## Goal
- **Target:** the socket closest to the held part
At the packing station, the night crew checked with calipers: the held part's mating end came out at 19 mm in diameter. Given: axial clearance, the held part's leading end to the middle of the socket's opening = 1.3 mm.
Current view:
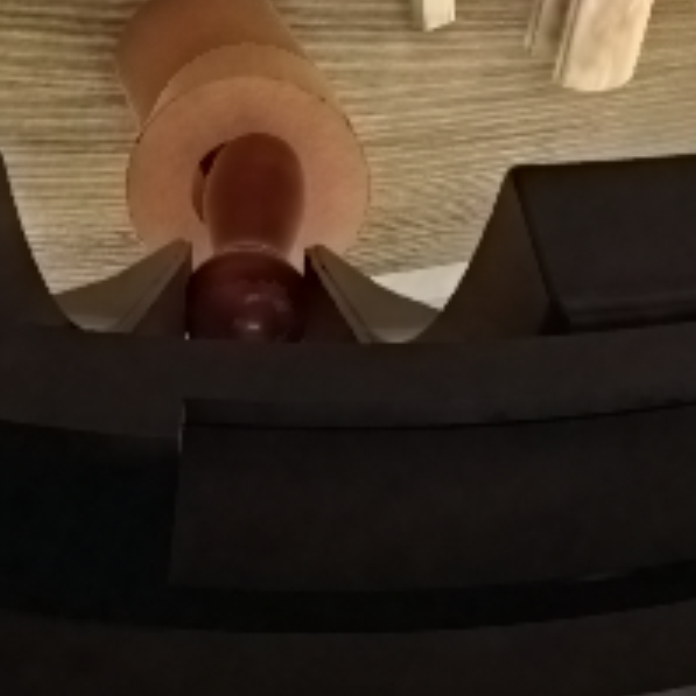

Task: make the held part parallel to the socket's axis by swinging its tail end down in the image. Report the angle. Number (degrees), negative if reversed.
-6

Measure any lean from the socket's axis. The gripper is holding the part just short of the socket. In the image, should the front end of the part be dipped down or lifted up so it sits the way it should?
down

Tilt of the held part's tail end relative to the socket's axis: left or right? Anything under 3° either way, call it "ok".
ok

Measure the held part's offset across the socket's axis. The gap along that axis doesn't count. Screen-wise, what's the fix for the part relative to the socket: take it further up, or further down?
Take it further down on the screen.
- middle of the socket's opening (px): [247, 191]
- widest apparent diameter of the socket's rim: 114 px
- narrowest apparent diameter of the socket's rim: 105 px
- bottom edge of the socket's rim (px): [247, 243]
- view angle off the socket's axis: 15°
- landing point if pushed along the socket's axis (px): [257, 171]
